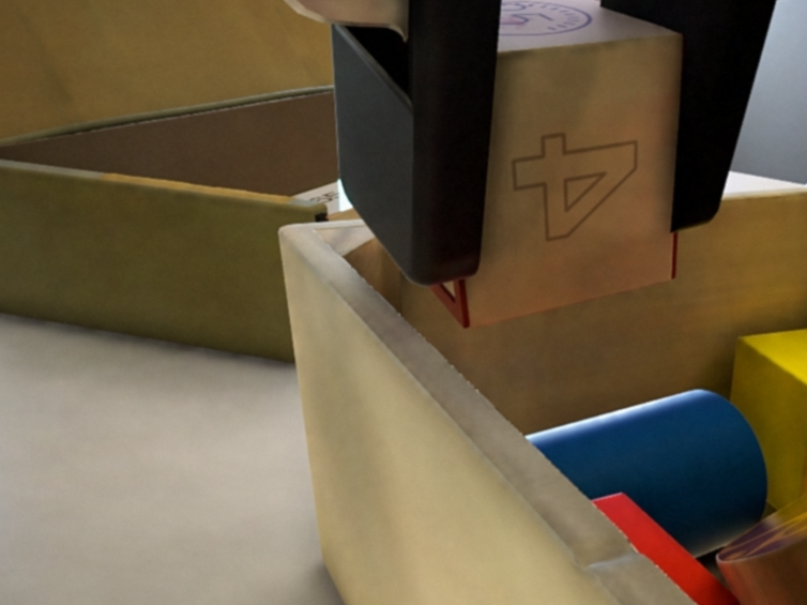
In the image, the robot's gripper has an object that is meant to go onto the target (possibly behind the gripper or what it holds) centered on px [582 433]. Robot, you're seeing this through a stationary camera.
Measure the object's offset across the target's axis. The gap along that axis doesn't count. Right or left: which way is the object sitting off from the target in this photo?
left
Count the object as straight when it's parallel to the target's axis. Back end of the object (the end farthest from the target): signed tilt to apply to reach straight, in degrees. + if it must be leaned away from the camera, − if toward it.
9°
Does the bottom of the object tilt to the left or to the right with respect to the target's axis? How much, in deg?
2° right
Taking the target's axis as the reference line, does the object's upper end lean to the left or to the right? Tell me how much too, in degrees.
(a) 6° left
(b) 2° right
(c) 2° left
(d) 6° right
c
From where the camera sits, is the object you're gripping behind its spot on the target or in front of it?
In front
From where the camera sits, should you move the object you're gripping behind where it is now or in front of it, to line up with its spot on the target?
Behind
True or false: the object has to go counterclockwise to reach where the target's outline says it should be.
True.
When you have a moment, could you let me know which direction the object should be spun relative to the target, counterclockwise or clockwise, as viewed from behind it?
Counterclockwise
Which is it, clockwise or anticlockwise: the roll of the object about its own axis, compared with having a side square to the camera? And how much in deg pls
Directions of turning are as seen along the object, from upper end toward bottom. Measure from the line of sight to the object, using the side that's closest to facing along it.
24° anticlockwise
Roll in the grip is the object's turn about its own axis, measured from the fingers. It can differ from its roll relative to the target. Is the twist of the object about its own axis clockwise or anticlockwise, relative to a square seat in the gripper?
Clockwise
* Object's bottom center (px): [528, 260]
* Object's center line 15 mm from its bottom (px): [523, 147]
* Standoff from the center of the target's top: 31 mm
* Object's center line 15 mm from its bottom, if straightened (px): [528, 142]
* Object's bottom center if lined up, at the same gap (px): [588, 244]
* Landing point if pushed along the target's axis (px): [528, 461]
